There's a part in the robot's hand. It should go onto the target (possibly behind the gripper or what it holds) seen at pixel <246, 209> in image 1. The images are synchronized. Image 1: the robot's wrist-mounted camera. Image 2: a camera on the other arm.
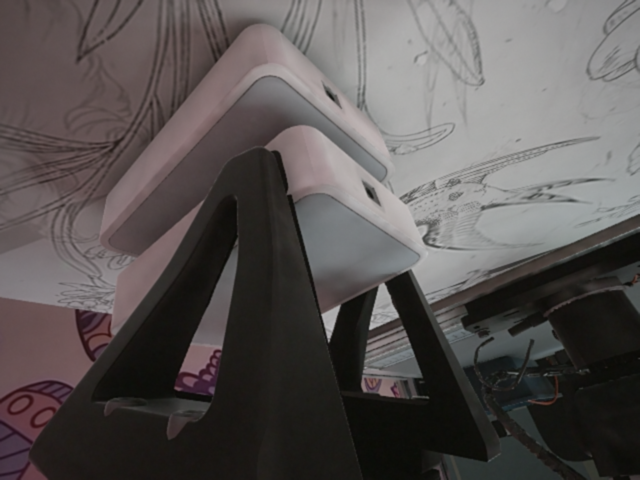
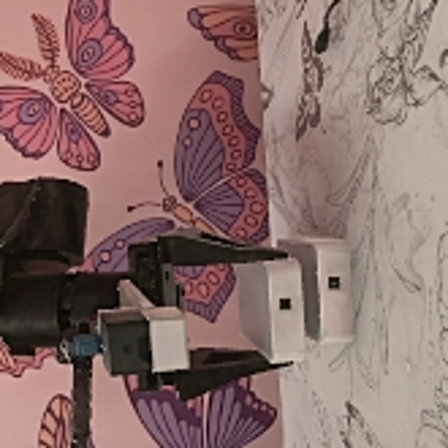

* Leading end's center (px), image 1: x=263, y=243
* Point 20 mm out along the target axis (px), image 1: x=251, y=255
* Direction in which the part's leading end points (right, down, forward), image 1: [-0.21, -0.82, 0.53]
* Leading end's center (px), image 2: x=282, y=300
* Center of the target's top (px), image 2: x=296, y=286
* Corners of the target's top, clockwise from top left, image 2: x=274, y=238, x=316, y=240, x=323, y=346, x=280, y=323
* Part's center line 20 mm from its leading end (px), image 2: x=255, y=302
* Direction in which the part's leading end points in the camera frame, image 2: [1.00, -0.07, 0.02]
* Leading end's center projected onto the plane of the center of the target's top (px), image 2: x=295, y=299
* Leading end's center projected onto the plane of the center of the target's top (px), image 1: x=260, y=224

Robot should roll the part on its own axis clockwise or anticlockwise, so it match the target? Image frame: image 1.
anticlockwise

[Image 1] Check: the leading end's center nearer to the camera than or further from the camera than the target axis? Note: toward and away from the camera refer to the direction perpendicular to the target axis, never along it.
Further

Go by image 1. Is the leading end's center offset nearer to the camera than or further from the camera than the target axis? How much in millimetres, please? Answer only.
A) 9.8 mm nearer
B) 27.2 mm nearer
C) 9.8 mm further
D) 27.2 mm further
C

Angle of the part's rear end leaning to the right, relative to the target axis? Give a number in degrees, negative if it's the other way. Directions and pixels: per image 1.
1

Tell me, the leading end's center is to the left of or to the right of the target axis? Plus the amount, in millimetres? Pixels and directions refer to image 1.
Right, 4.6 mm
